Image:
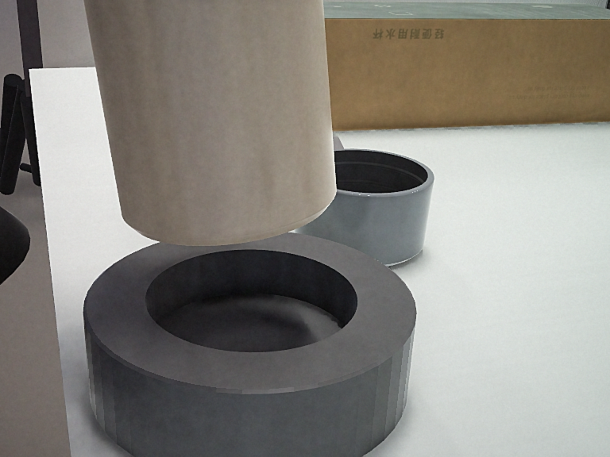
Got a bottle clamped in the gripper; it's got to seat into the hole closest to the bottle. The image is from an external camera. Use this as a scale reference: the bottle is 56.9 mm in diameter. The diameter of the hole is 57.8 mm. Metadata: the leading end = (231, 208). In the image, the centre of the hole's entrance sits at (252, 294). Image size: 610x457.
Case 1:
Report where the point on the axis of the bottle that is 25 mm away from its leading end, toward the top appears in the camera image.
(219, 117)

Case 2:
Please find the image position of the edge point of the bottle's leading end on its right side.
(332, 198)

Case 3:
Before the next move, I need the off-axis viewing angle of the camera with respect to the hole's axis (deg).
61

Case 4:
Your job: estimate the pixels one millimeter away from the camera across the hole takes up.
1.8

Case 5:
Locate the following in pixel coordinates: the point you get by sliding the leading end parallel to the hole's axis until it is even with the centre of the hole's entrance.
(230, 286)

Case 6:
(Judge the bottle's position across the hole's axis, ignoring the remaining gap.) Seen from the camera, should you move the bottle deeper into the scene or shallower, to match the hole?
Shallower

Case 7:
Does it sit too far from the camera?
Yes.

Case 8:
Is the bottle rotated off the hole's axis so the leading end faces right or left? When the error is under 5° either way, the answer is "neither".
right

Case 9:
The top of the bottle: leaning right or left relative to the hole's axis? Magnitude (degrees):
7° left

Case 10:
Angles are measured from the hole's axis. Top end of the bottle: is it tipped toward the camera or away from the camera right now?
away

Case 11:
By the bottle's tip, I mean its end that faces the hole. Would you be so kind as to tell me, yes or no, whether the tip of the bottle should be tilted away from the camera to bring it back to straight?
Yes

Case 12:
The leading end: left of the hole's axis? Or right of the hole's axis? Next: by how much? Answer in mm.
6.1 mm left

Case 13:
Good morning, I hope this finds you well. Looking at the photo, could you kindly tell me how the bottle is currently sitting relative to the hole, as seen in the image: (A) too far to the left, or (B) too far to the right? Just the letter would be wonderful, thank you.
A
